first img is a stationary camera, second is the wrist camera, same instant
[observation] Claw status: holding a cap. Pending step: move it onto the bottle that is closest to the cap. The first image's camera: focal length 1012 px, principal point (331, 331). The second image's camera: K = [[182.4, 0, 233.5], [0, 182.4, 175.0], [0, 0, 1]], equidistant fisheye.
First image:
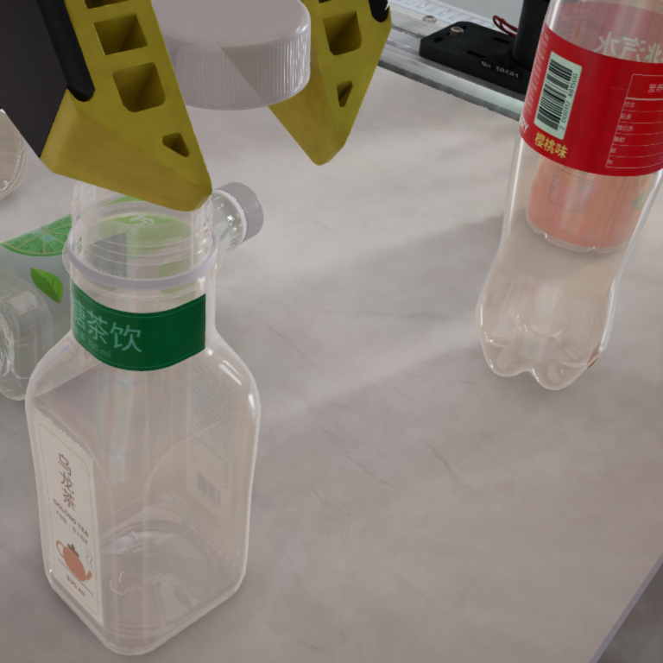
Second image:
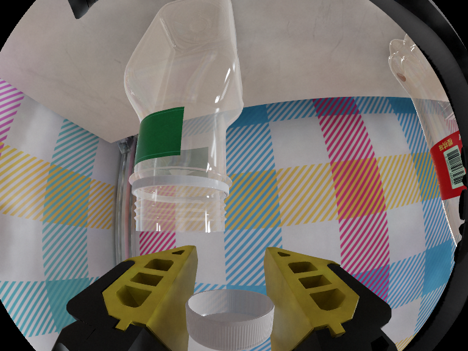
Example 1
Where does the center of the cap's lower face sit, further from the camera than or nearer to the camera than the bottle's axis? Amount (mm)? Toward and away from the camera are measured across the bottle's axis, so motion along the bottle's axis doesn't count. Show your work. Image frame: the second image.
The second image: leading end at (229, 302), bottle at (180, 231)
The first image: leading end at (227, 72), bottle at (142, 192)
Let g be the gap along the axis, d the offset away from the second image's camera, and s the offset to the right in the second image
s ≈ 19.2 mm
In the second image it looks 34.3 mm out along the axis: 1.0 g - 0.02 d = 34.3
In the first image it looks 29.4 mm out along the axis: 0.87 g - 0.47 d + 0.17 s = 29.4
Solving: g = 34.5 mm, d = 8.2 mm
Answer: Further, 8.2 mm
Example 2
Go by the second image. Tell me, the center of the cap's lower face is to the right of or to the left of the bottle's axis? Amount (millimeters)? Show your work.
Leading end at (229, 302), bottle at (180, 231)
Gap along the axis ≈ 34.4 mm
Pushed straight on, it lands at (226, 230)
Its miss has a component of 45.7 px to the right
Scale that way ≈ 2.37 px/mm
Offset = 45.7 / 2.37 = 19.3 mm
Answer: Right, 19.3 mm
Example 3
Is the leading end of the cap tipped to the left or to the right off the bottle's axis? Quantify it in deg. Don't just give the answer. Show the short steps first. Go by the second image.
Leading end at (229, 302)
10 mm back along its center line: (229, 320)
If it were straight, that would be at (231, 320)
The difference has a component of 1.4 px to the left
At about 2.14 px/mm, that's 1.4 / 2.14 = 0.7 mm
Its back end leans asin(0.7 / 10) = 4° that way, so its leading end points to the right
Answer: Right, 4 deg
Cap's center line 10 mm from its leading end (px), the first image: (227, 33)
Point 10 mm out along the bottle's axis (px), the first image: (142, 158)
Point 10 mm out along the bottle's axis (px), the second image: (181, 256)
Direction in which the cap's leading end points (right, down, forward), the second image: [0.02, -0.96, 0.29]
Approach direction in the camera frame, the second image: [-0.05, -0.96, 0.28]
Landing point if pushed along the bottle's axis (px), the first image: (222, 194)
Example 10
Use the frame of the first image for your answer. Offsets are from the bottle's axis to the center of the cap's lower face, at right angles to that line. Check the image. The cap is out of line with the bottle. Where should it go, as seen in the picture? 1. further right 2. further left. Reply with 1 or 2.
2
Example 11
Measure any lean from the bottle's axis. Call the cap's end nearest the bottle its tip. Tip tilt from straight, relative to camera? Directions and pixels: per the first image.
2° away from the camera.
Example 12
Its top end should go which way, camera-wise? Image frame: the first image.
Away from the camera.
